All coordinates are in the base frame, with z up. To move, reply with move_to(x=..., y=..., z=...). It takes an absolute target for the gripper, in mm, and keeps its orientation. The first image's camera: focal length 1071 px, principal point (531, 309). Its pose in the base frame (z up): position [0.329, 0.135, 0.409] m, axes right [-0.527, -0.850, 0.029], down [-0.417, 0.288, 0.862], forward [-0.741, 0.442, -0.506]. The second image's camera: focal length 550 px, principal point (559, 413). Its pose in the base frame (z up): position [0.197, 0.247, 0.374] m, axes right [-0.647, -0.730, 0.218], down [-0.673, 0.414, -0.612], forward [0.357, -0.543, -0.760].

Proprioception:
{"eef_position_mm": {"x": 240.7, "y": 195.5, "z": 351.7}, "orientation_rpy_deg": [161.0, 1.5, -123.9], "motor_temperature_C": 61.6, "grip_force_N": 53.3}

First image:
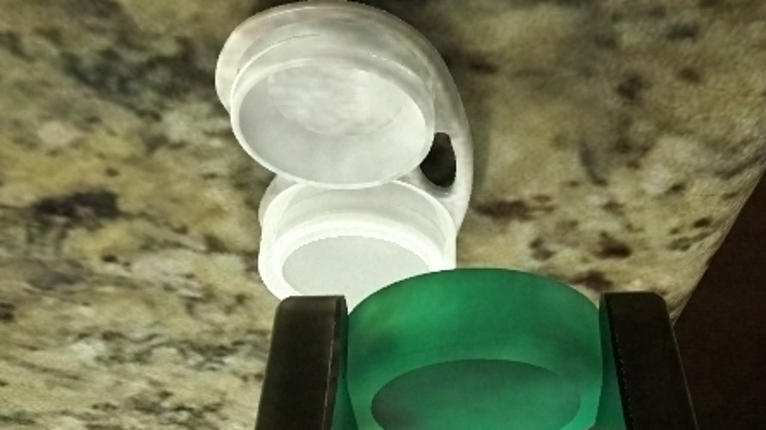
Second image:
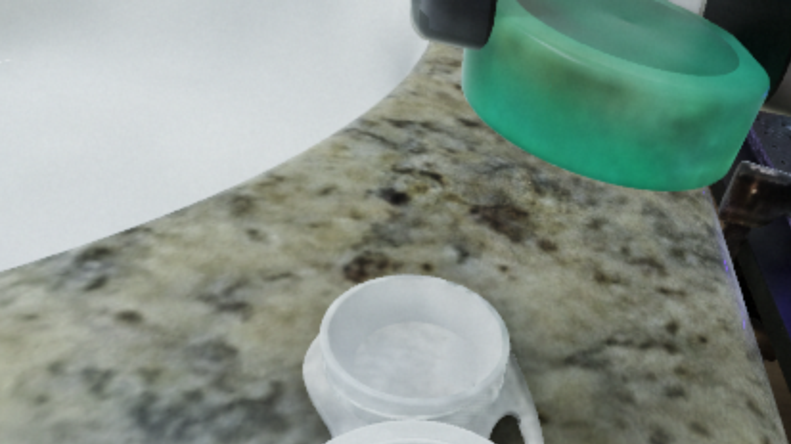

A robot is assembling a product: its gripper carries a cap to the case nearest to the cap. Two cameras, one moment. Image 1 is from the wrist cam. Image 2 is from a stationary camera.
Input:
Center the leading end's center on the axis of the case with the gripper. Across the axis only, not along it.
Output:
move_to(x=249.3, y=212.2, z=351.7)

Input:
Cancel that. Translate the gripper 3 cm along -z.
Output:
move_to(x=240.7, y=195.5, z=321.7)
